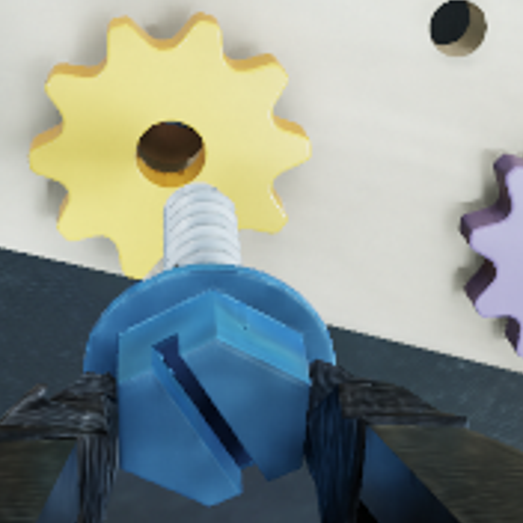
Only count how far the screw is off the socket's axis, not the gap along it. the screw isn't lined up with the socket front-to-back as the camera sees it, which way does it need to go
forward, toward the camera
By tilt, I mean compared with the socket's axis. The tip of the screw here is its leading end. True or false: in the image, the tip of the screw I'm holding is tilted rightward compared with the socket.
True
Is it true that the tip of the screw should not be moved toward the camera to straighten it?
Yes
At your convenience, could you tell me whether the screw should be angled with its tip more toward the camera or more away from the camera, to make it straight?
Away
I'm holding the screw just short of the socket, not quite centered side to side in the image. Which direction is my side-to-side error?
Rightward.
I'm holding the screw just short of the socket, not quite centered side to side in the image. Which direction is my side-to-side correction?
Leftward.
